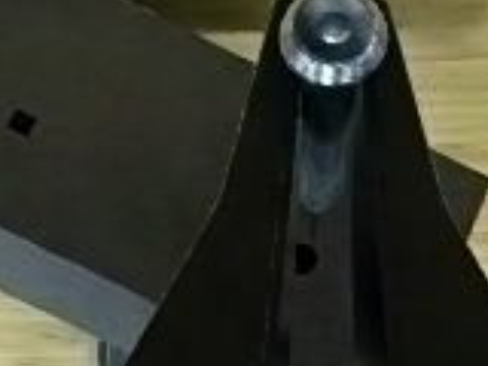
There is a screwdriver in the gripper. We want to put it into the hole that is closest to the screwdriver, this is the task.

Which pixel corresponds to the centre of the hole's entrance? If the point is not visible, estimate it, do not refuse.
[301, 258]
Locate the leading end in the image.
[312, 239]
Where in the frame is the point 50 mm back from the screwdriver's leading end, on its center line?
[322, 150]
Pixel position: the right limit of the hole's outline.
[317, 259]
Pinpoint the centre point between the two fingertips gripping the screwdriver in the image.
[333, 31]
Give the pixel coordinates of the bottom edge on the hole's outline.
[301, 274]
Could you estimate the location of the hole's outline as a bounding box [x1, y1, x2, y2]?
[285, 243, 317, 274]
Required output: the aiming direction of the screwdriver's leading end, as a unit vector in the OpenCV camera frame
[0.03, 0.23, 0.97]
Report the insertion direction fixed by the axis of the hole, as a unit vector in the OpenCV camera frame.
[-0.16, 0.33, 0.93]
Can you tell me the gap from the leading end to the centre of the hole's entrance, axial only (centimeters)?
1.12 cm
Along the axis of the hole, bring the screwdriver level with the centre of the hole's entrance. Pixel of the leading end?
[299, 259]
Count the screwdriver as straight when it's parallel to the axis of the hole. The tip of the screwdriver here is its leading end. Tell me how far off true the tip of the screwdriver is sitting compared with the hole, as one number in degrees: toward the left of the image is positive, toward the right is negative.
-11.4°
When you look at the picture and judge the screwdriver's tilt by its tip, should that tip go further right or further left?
The tip should go further left.
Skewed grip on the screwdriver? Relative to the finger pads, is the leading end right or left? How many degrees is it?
left, 0.5 degrees
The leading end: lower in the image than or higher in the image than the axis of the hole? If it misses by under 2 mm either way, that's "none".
none
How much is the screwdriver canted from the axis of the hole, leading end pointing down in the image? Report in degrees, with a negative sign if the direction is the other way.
-5.9
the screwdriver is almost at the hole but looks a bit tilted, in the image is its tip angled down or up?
its tip is angled up.
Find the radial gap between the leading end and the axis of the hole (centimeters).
0.05 cm
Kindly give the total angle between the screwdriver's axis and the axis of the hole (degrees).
12.9 degrees
